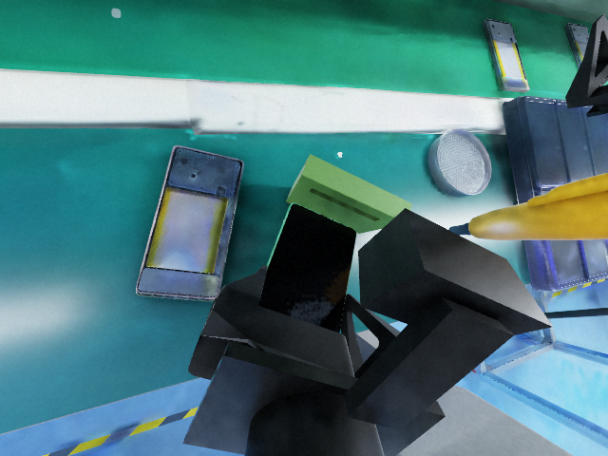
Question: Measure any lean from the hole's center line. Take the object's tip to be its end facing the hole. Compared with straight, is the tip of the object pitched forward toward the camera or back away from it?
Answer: The tip is pitched back away from the camera.
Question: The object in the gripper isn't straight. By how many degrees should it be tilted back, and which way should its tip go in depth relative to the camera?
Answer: 14.8°, tip toward the camera
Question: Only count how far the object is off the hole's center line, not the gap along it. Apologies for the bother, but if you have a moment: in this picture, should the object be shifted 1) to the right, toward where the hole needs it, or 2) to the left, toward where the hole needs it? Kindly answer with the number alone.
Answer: 1
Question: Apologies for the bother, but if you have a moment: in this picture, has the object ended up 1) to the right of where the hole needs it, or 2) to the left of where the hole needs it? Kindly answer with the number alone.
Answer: 2
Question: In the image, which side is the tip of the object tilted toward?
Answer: Left
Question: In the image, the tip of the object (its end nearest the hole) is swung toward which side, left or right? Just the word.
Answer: left
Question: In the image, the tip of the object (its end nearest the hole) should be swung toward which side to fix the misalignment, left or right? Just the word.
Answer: right
